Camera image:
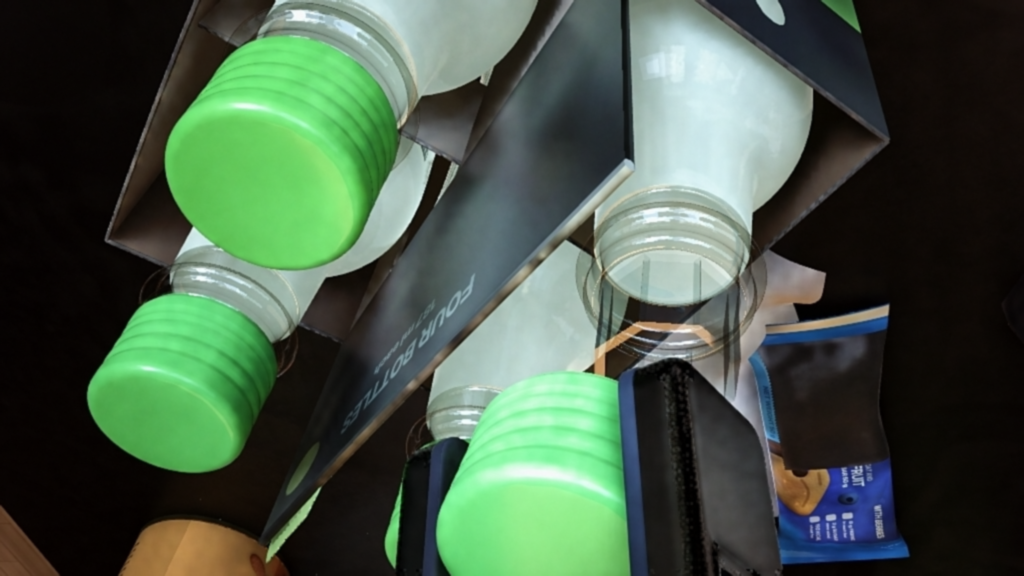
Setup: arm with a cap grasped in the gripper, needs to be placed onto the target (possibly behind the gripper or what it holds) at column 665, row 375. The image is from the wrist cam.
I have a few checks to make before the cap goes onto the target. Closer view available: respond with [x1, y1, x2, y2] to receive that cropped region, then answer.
[400, 116, 860, 576]
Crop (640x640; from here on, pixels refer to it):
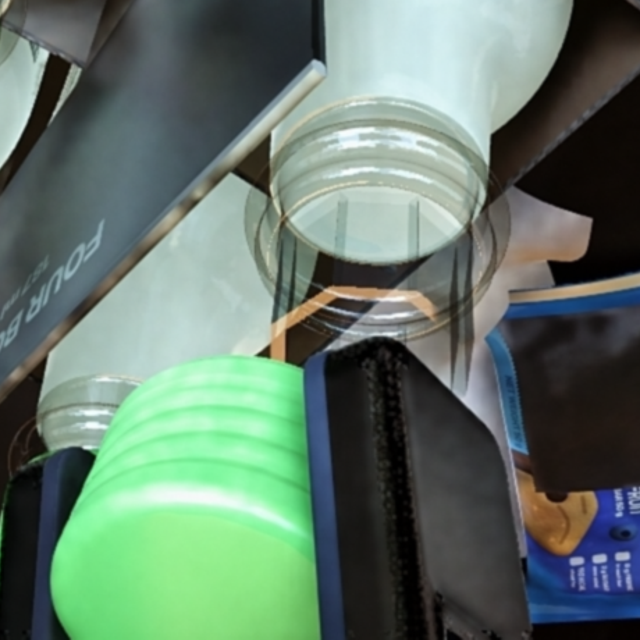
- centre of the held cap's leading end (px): (253,473)
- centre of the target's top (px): (368,361)
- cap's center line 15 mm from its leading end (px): (215,602)
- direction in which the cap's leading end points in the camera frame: [0.25, -0.50, 0.83]
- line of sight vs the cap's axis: 42°
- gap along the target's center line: 19 mm
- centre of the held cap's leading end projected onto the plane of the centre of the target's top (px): (274,316)
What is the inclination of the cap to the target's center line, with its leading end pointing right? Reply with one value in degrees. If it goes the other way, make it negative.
6
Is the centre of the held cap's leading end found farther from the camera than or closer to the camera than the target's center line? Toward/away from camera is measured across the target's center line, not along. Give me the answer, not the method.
closer
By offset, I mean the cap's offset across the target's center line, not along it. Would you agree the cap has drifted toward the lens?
Yes
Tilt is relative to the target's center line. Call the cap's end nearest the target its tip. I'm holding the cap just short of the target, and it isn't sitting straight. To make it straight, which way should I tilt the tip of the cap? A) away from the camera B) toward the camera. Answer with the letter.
B
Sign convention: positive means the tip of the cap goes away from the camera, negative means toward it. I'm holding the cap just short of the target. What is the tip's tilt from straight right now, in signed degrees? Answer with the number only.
10
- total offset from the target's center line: 10 mm
